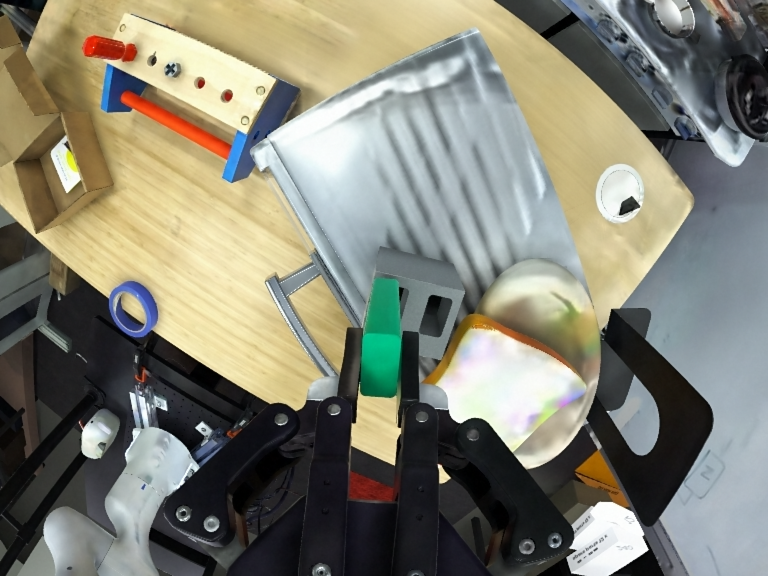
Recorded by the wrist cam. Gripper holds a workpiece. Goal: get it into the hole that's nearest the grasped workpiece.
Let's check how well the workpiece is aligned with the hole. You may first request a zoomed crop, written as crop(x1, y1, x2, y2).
crop(300, 210, 500, 410)
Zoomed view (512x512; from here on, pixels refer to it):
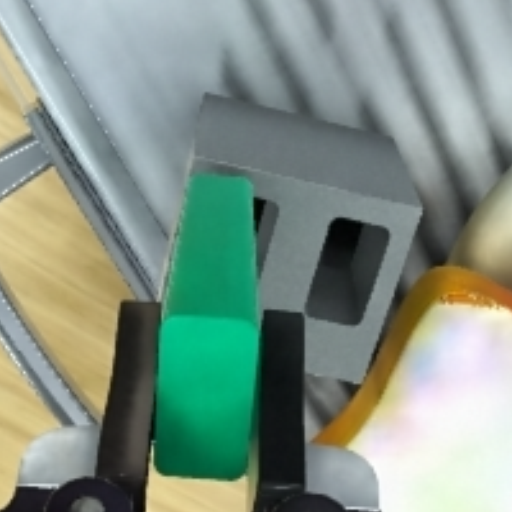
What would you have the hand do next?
Swing the workpiece's back end 7° away from the viewer, pivoting on its leading end. Turn it 9° clockwise, as seen from its back end. Shift the workpiece 5.0 mm to the right and 7.7 mm away from the viewer. Then slide it straight in.
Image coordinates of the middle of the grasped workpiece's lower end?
[216, 232]
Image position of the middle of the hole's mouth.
[236, 248]
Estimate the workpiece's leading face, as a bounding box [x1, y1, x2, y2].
[181, 172, 252, 290]
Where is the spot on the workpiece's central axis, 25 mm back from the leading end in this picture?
[214, 266]
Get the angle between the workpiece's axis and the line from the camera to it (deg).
17
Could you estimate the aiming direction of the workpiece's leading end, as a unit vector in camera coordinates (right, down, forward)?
[0.02, -0.26, 0.97]
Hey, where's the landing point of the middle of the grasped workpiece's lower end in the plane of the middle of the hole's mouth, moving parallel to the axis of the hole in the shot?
[217, 219]
